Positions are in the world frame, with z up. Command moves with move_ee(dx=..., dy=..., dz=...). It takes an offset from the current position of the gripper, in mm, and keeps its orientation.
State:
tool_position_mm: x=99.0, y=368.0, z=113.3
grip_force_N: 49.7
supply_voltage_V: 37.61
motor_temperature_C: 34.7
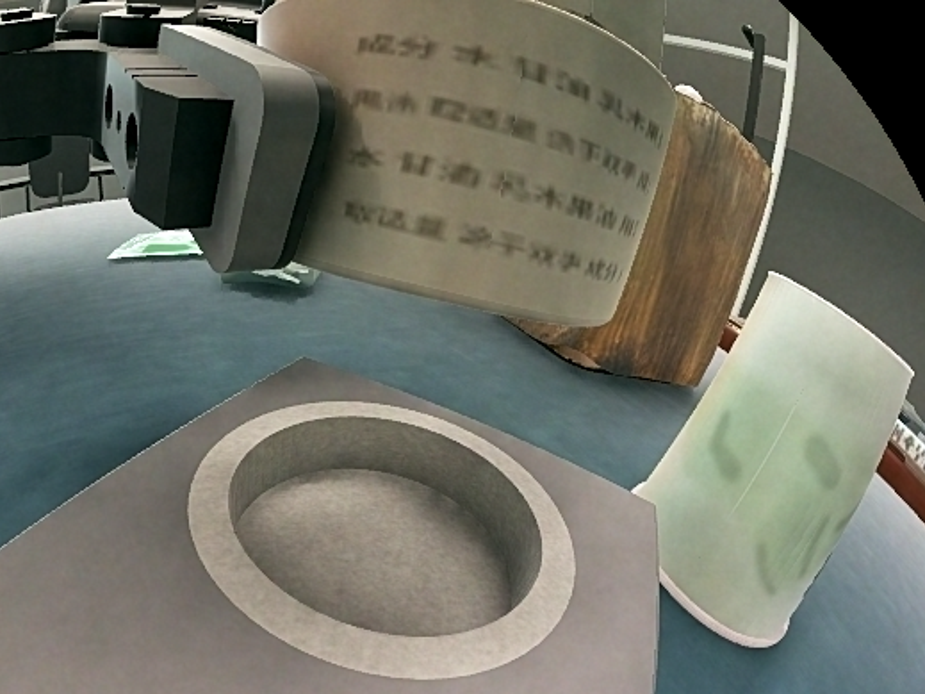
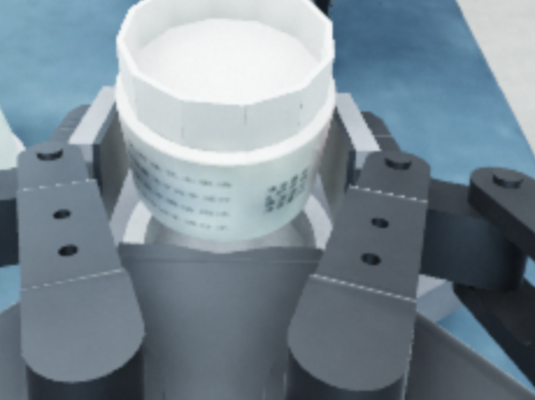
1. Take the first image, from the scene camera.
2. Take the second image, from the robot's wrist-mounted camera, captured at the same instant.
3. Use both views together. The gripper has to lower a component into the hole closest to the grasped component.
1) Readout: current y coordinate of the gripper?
368.0 mm

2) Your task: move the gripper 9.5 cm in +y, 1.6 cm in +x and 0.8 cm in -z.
move_ee(dx=16.0, dy=95.0, dz=-8.0)

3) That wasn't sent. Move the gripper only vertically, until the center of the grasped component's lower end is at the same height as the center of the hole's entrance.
move_ee(dx=0.0, dy=0.0, dz=-38.1)
